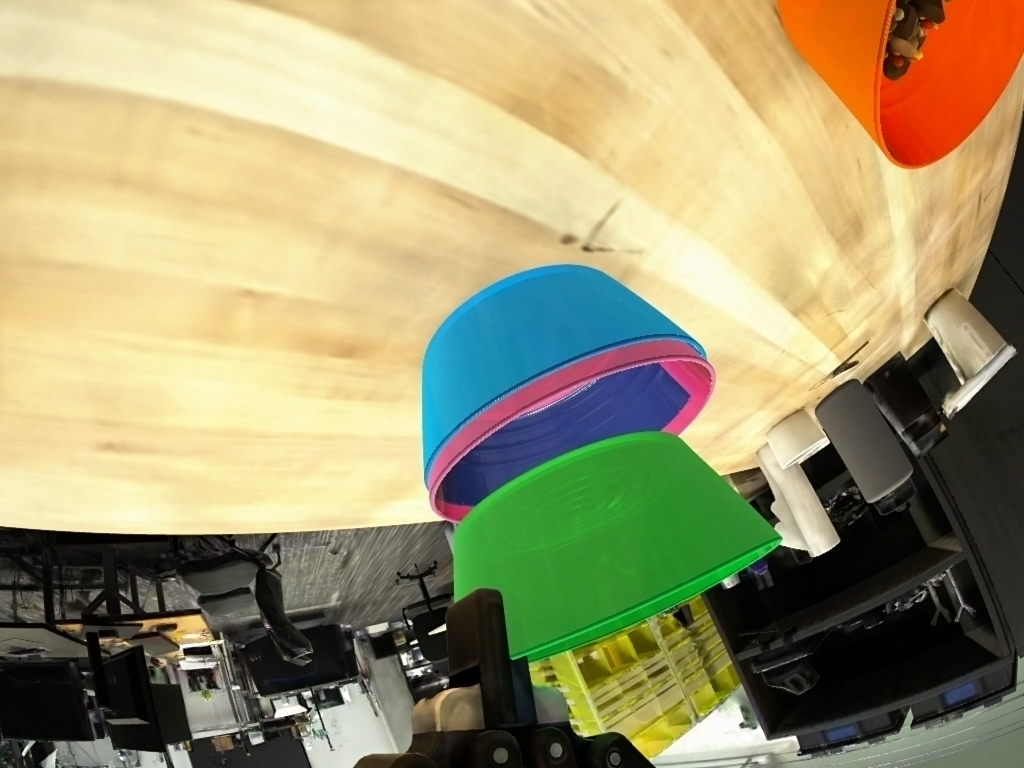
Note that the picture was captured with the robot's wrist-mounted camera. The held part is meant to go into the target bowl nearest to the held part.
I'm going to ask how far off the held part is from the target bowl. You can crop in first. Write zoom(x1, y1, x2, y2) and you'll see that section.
zoom(300, 170, 870, 740)
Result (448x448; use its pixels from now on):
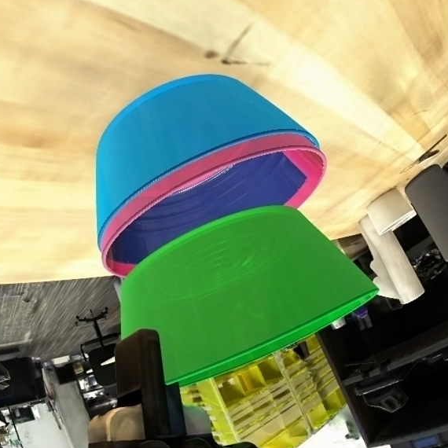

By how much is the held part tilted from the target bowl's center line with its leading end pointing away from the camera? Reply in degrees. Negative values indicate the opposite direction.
+5

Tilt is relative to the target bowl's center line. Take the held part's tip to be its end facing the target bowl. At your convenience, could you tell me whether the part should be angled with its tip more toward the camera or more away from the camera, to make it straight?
Toward

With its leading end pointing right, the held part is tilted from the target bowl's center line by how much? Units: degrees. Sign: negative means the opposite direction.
+1

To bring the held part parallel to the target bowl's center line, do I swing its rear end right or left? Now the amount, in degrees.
1° right

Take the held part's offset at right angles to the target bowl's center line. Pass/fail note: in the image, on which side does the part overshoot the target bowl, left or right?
Left

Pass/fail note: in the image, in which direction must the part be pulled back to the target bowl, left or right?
Right

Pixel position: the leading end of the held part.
[215, 260]

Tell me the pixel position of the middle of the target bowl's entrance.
[221, 225]

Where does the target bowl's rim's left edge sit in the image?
[115, 273]

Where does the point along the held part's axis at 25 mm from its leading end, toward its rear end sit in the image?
[235, 307]

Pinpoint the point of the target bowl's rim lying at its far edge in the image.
[230, 251]

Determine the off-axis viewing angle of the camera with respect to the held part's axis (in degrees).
72

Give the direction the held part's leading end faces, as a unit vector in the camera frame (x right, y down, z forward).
[-0.32, -0.76, 0.57]

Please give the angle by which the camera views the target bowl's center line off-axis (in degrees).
72

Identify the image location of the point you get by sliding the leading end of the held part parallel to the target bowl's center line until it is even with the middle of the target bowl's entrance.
[203, 234]
